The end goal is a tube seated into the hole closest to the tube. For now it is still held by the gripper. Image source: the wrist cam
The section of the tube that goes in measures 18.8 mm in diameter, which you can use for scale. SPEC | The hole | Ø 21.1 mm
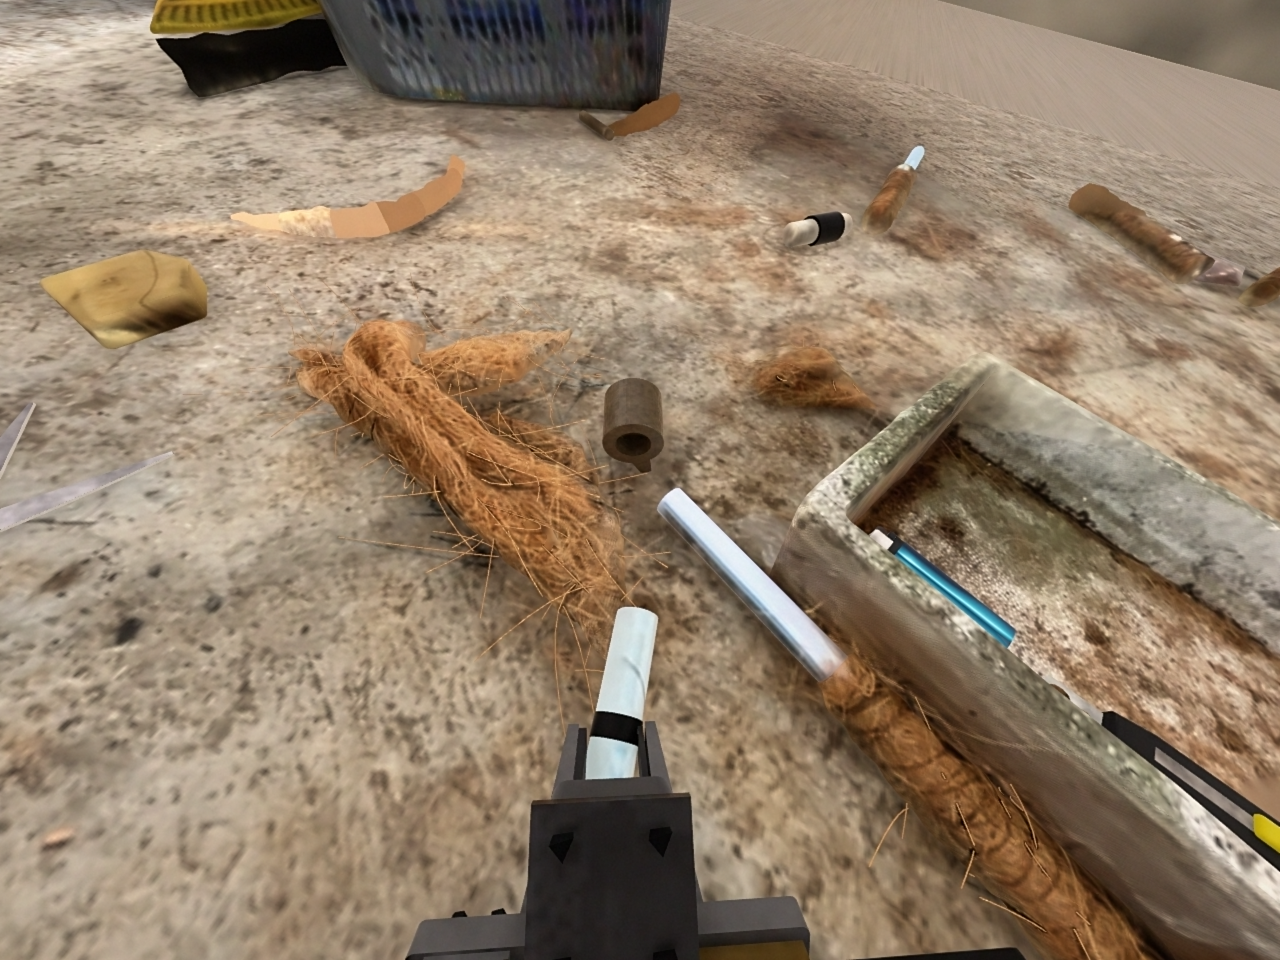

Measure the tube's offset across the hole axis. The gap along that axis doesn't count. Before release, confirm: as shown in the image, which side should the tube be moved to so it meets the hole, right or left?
Left
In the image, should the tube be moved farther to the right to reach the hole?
No
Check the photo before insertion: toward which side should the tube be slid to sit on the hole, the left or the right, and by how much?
The left, 1.9 mm
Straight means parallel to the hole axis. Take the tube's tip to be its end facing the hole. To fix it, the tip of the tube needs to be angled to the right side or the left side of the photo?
It needs to be angled to the left side.
